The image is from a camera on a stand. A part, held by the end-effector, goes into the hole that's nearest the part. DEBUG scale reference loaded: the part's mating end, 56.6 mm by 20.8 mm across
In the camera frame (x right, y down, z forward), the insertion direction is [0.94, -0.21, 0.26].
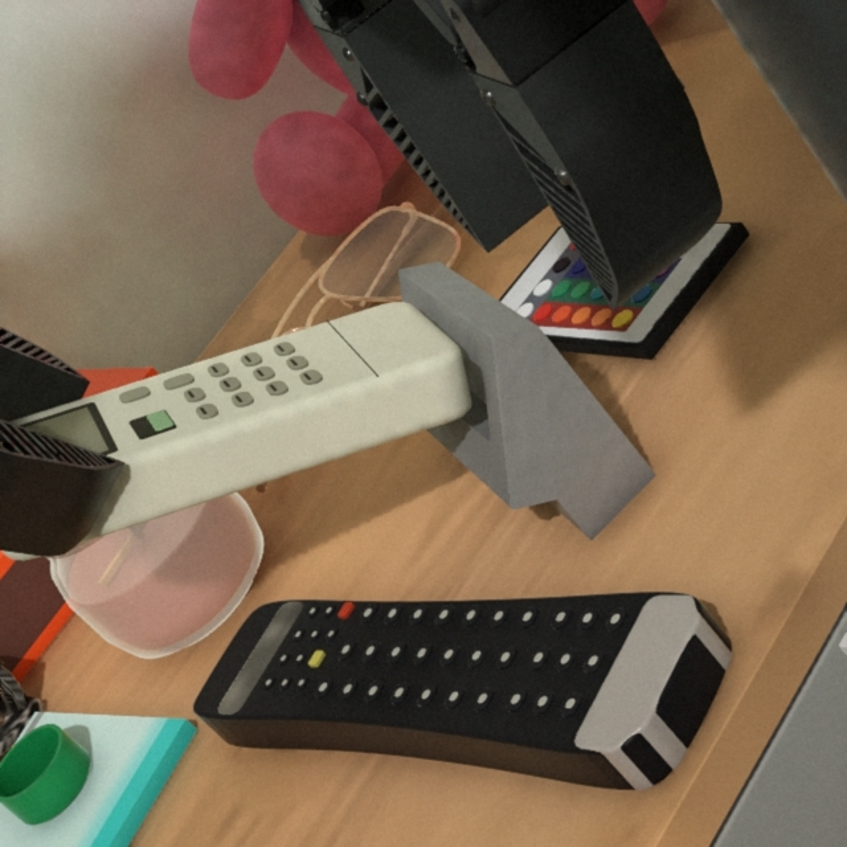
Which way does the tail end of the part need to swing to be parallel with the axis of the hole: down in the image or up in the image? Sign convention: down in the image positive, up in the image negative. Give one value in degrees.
-5

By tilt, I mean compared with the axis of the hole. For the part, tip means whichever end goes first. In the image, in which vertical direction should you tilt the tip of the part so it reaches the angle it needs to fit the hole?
Down

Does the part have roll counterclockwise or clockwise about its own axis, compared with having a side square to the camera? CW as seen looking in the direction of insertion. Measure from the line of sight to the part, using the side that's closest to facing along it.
clockwise

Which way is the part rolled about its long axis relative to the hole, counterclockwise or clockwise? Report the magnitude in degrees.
clockwise, 3°

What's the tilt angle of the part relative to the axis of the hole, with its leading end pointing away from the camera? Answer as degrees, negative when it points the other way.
-2

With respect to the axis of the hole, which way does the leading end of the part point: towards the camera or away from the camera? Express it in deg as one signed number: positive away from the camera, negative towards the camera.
-2

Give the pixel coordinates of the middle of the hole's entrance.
[453, 379]

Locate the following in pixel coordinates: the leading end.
[442, 351]

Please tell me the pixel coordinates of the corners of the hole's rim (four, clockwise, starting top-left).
[418, 319], [482, 368], [491, 443], [426, 388]

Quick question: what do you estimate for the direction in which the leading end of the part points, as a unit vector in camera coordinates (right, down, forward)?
[0.92, -0.31, 0.23]

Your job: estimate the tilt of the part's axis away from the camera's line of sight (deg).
76°

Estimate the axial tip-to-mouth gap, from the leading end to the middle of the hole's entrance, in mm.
1.7 mm

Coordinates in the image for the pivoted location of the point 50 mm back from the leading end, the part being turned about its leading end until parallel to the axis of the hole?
[281, 387]

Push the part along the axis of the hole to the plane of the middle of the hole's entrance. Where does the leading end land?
[447, 350]
